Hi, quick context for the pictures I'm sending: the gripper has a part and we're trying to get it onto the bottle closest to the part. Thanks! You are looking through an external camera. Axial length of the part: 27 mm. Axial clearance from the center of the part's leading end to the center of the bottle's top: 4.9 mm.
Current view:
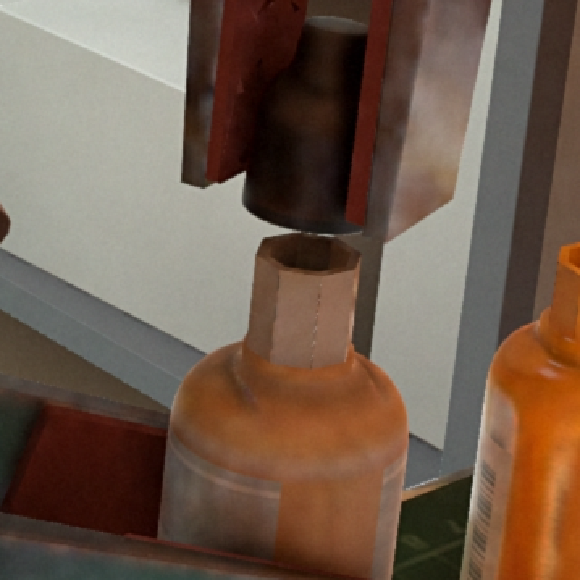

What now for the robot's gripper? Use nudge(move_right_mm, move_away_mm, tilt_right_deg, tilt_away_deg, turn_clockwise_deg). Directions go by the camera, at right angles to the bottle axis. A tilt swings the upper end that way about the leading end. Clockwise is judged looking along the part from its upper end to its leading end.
nudge(0.4, -3.1, -2, -5, 0)
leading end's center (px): (310, 211)
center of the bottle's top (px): (308, 253)
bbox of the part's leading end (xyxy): [241, 188, 379, 236]
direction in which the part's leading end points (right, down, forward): [-0.17, 0.95, 0.28]
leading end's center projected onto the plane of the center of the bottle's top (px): (306, 243)
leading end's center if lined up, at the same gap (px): (312, 221)
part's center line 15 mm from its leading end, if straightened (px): (321, 112)
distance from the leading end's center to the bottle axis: 3 mm
